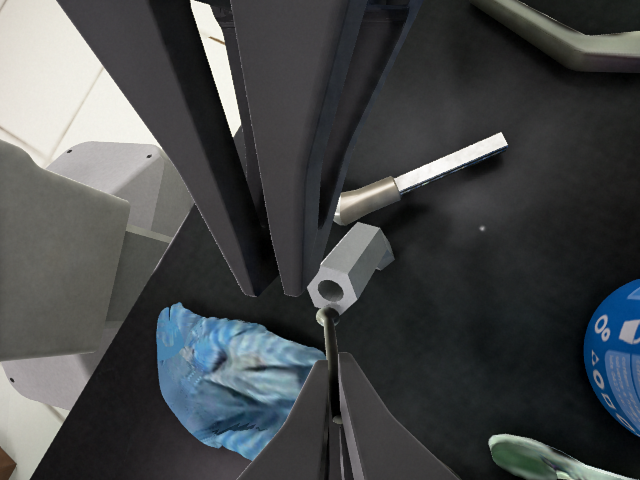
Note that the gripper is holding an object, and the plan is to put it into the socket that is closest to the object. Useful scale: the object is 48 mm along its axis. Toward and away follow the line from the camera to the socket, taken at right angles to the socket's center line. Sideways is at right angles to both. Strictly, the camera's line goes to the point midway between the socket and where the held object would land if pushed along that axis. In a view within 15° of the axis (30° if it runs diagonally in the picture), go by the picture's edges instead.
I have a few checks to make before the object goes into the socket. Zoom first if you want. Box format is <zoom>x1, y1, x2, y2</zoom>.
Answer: <zoom>240, 250, 370, 380</zoom>
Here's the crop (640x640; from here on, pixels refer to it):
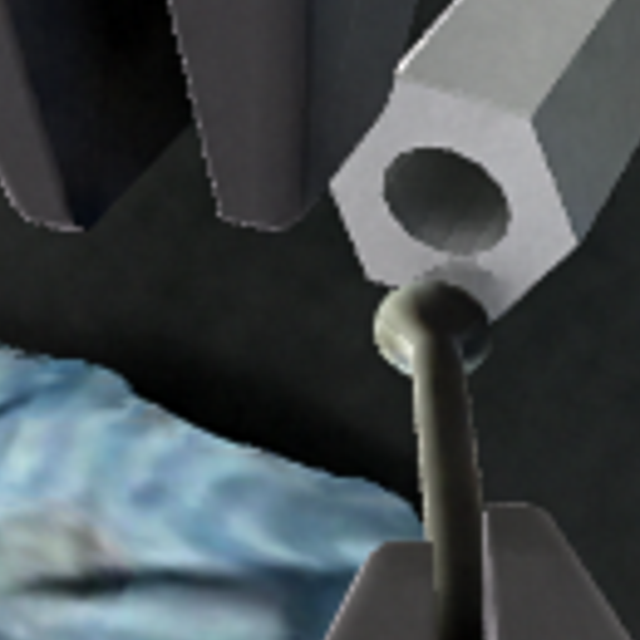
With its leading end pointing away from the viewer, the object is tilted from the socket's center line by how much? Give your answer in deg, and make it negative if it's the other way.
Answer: 14
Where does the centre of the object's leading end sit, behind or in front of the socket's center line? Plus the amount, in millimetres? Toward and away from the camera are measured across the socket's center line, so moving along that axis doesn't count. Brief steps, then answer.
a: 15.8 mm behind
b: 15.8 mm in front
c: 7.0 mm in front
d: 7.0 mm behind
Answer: Leading end at [433, 323], socket at [445, 201]
Gap along the axis ≈ 2.8 mm
Pushed straight in, it lands at [447, 302]
Its miss has a component of 81.8 px away from the viewer
Scale that way ≈ 11.64 px/mm
Offset = 81.8 / 11.64 = 7.0 mm
=> d
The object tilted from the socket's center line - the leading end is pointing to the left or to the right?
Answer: left
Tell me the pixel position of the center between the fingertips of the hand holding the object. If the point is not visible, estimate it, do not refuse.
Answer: [458, 616]
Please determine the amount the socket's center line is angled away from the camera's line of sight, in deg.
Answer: 36
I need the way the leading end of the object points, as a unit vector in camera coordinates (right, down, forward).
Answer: [0.00, -0.34, 0.94]
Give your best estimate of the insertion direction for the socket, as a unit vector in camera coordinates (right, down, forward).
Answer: [0.36, -0.37, 0.85]
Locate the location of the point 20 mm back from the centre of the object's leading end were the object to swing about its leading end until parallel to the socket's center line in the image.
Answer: [319, 496]
